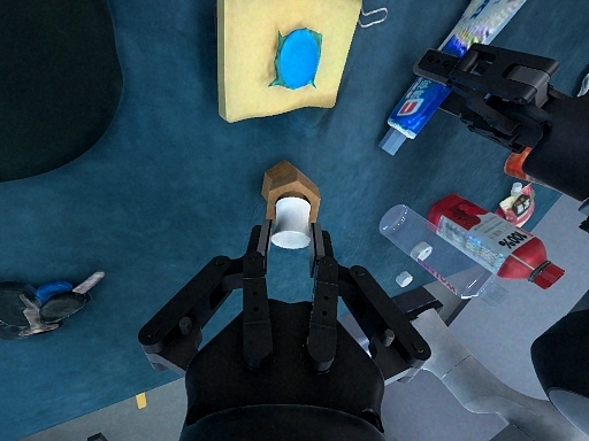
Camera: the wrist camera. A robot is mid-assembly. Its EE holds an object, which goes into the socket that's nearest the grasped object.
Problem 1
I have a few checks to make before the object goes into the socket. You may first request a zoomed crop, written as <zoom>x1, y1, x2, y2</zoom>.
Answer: <zoom>240, 130, 360, 250</zoom>
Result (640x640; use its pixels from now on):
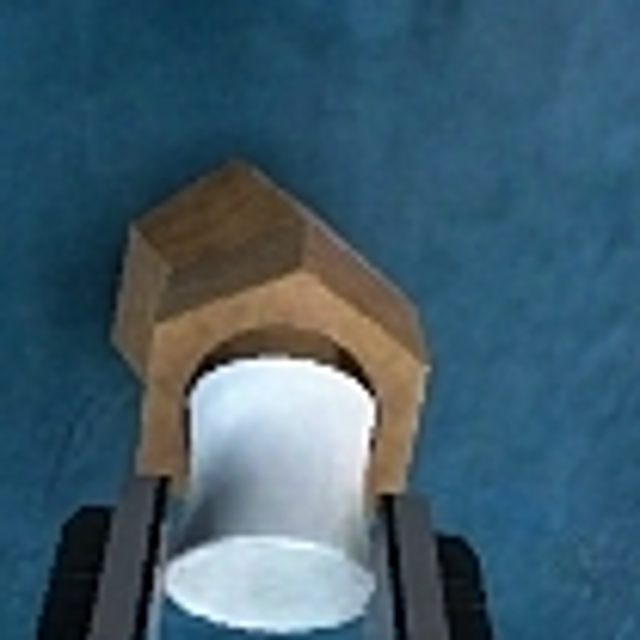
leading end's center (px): (282, 409)
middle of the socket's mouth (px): (279, 418)
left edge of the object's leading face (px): (189, 403)
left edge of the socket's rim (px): (181, 413)
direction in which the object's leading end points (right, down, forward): [0.05, -0.88, 0.48]
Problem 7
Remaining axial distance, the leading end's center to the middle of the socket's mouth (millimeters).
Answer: Hard to tell from this far: roughly 0 to 19 mm. A closer look would help.
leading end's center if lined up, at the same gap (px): (278, 440)
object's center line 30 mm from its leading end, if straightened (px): (277, 491)
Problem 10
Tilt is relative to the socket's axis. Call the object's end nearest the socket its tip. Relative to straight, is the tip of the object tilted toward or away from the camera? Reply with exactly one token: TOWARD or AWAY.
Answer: TOWARD
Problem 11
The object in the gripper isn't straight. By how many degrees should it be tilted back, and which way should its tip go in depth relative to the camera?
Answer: 37°, tip away from the camera
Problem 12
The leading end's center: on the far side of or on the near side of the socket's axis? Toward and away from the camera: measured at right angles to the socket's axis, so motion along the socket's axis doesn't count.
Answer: near side
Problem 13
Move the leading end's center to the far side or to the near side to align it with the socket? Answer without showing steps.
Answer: far side
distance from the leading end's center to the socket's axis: 5 mm
